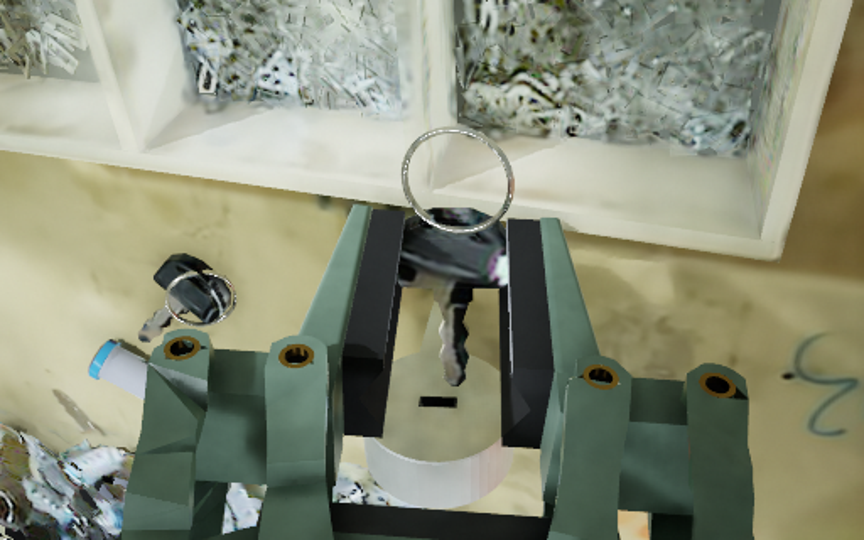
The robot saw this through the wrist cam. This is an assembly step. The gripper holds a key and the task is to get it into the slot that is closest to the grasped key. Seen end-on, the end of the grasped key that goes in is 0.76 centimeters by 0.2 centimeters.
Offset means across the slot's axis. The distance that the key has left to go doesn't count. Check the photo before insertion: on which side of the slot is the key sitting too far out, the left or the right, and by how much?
The right, 4.7 mm
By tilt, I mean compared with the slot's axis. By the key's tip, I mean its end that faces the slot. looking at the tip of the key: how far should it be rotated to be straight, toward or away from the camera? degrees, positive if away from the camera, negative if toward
-2°
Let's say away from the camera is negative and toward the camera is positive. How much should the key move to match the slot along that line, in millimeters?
-2.5 mm
